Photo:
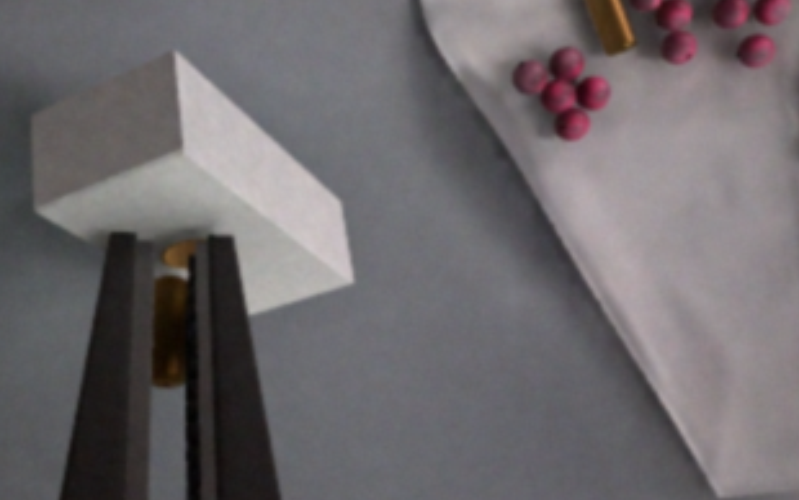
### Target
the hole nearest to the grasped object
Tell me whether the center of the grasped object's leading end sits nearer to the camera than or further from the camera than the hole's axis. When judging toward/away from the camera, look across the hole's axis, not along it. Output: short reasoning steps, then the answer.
Leading end at [171, 280], hole at [195, 254]
Gap along the axis ≈ 3.5 mm
Pushed straight in, it lands at [170, 263]
Its miss has a component of 6.7 px further from the camera
Scale that way ≈ 2.39 px/mm
Offset = 6.7 / 2.39 = 2.8 mm
Final answer: further
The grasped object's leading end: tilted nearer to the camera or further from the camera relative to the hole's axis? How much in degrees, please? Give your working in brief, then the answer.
If it were straight, the grasped object would be seen about 65° from end-on
It's seen about 70° from end-on
Its back end leans 70 - 65 = 5° further from the camera, so its leading end points nearer to the camera
Final answer: 5° nearer
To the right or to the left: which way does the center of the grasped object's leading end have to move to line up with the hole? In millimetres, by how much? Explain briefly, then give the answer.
Leading end at [171, 280], hole at [195, 254]
Gap along the axis ≈ 3.5 mm
Pushed straight in, it lands at [170, 263]
Its miss has a component of 25.8 px to the left
Scale that way ≈ 5.49 px/mm
Offset = 25.8 / 5.49 = 4.7 mm
Final answer: 4.7 mm right
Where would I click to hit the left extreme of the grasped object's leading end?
[151, 279]
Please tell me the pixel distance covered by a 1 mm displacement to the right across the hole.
5.5
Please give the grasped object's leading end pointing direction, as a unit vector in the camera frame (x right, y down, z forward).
[0.06, -0.94, 0.34]
